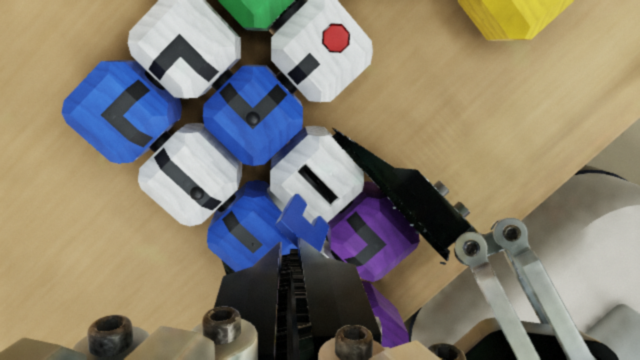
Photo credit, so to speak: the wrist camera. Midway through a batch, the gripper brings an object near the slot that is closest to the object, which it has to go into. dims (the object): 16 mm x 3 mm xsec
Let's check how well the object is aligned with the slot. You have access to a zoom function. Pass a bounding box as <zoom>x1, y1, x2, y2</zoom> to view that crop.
<zoom>250, 130, 390, 270</zoom>
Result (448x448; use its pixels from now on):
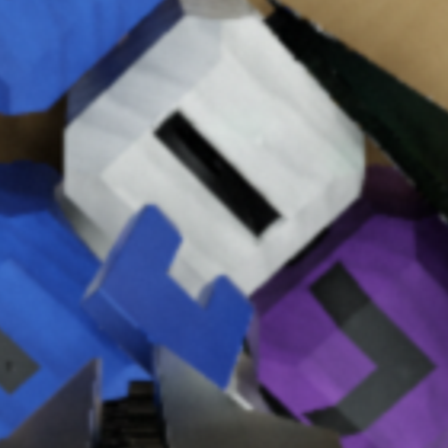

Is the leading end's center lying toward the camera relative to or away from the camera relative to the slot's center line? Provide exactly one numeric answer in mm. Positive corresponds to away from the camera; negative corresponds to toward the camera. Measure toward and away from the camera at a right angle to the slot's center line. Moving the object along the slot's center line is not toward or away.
5.2

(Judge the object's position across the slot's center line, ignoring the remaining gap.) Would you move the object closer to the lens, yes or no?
Yes

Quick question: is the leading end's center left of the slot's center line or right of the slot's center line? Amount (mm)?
4.0 mm left

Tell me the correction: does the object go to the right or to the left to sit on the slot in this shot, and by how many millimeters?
To the right, 4.0 millimeters

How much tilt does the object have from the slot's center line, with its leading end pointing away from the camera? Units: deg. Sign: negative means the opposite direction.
-3

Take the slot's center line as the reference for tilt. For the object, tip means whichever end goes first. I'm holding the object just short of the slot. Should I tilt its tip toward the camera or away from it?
Away from the camera.

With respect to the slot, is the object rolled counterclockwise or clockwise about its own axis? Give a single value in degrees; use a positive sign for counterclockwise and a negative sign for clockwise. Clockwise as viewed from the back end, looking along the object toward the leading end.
1

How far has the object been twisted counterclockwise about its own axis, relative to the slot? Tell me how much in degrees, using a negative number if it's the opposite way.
1

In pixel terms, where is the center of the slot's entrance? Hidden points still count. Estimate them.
(218, 176)

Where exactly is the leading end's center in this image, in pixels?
(197, 252)

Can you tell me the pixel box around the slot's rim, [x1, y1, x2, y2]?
[152, 110, 282, 240]

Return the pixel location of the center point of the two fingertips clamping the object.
(133, 352)

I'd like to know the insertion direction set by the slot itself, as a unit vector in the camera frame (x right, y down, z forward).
[-0.08, -0.27, 0.96]

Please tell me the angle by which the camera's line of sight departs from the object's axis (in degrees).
28

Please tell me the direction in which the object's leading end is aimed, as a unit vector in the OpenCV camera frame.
[0.18, -0.37, 0.91]

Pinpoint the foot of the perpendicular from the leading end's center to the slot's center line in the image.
(224, 198)

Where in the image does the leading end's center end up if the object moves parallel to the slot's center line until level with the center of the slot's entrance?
(193, 228)

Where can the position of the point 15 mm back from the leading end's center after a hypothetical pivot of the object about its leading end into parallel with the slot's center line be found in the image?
(207, 305)
